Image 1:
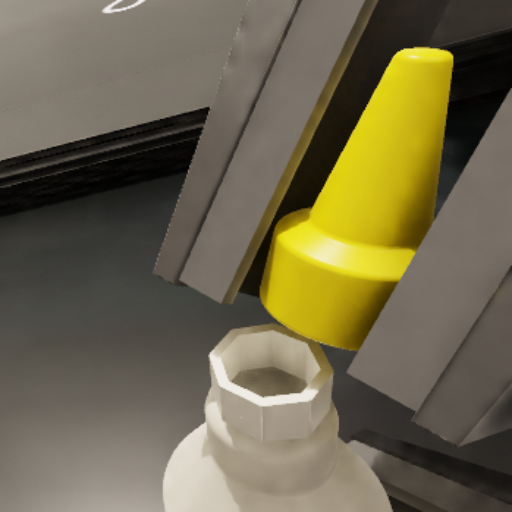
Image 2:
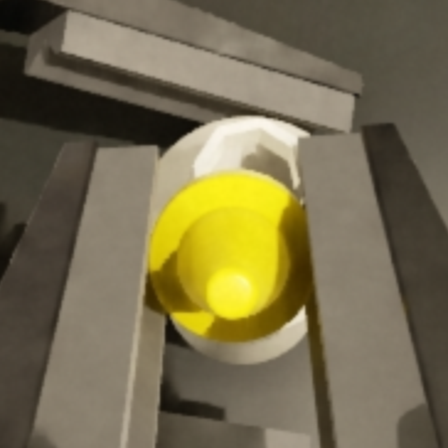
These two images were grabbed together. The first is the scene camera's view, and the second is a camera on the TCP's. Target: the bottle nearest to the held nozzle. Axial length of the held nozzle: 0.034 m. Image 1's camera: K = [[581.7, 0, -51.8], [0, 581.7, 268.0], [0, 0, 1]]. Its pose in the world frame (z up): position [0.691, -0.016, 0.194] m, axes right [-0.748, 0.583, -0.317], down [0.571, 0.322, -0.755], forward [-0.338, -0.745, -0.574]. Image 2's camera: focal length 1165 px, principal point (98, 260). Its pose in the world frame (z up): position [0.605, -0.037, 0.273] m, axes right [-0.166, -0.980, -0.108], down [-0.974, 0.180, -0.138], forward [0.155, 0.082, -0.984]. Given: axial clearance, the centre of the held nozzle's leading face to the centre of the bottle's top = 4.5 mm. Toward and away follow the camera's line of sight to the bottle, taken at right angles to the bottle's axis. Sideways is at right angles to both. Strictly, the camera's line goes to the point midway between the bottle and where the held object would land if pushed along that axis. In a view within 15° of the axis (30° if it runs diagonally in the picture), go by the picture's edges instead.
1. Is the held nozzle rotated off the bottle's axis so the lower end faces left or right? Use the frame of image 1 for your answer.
Left
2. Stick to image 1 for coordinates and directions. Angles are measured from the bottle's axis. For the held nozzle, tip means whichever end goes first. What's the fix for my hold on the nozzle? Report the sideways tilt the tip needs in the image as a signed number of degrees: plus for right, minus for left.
10.0°
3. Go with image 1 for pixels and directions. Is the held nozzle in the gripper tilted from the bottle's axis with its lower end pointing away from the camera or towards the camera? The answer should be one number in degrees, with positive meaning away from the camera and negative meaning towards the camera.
-12.9
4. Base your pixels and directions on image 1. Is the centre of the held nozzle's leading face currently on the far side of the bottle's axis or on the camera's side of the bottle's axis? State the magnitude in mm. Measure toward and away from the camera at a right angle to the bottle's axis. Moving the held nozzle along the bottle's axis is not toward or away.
Far side, 7 mm
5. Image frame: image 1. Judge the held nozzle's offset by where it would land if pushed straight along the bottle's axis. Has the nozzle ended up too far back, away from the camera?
Yes
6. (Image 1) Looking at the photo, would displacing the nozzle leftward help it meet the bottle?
Yes
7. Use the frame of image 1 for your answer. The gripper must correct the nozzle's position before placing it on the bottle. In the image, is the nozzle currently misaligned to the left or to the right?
To the right
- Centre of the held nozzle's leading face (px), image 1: (339, 309)
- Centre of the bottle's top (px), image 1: (268, 362)
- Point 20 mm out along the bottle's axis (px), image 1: (267, 254)
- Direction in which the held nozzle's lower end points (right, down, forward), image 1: [0.06, 0.86, 0.50]
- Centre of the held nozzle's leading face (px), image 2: (233, 247)
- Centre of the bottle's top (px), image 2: (251, 173)
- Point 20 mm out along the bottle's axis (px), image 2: (255, 136)
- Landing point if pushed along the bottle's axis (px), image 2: (233, 252)
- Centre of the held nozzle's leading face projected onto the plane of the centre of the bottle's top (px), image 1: (336, 332)
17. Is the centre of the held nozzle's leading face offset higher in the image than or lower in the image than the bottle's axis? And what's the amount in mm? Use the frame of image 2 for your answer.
Lower, 10 mm
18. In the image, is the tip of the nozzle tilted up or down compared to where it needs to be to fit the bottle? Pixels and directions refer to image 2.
up
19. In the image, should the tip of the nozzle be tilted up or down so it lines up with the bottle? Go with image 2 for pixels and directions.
down
